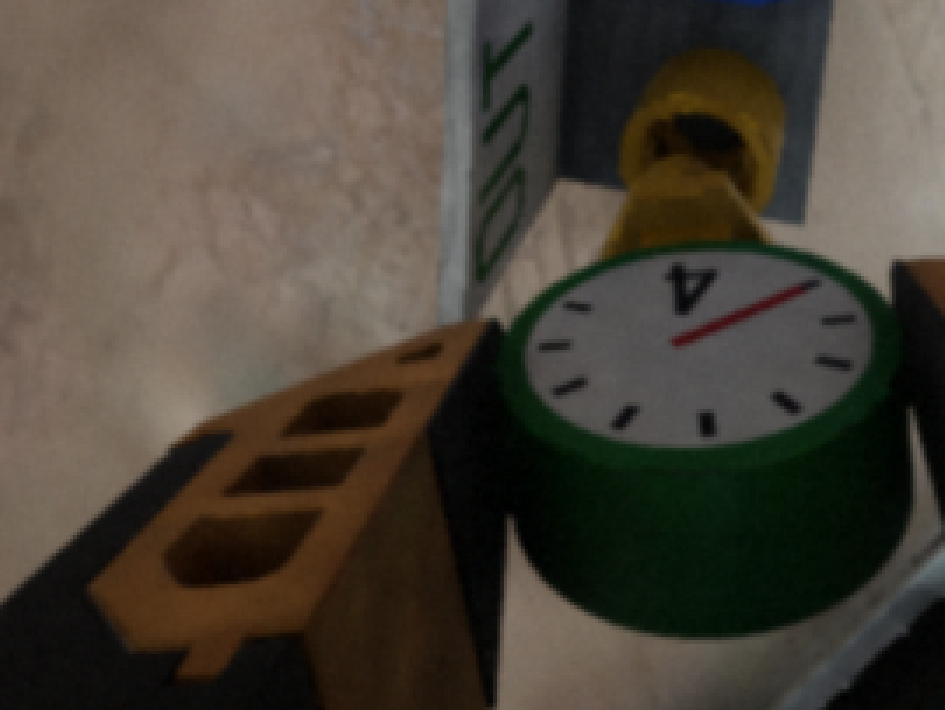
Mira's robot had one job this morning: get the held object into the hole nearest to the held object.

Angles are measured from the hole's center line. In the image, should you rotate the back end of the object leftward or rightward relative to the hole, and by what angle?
Leftward, 10.5°
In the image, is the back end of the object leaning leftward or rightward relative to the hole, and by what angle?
Rightward, 10.5°
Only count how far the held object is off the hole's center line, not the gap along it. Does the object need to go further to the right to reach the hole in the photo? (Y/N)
Y
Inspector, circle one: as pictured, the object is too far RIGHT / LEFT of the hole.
Left
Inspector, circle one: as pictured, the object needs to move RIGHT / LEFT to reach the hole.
Right
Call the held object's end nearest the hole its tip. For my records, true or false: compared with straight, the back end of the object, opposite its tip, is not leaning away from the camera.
True
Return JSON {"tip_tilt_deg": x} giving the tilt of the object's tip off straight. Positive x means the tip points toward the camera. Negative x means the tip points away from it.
{"tip_tilt_deg": -11.3}
